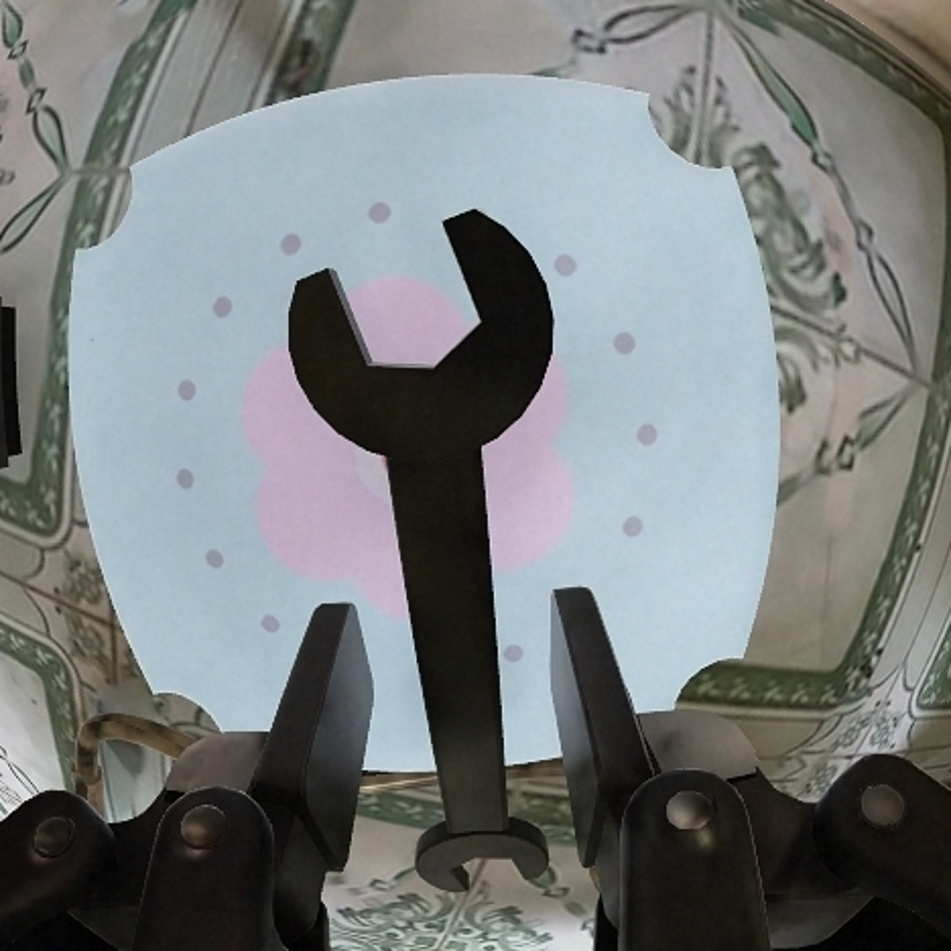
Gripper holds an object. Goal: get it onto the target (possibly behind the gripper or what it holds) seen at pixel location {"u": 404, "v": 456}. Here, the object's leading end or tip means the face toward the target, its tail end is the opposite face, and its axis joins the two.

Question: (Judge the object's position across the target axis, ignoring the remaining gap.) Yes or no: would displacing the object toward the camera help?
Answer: Yes

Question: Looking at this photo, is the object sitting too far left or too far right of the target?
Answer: It's sitting too far right.

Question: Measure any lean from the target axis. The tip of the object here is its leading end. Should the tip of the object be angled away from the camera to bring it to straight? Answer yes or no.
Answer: yes
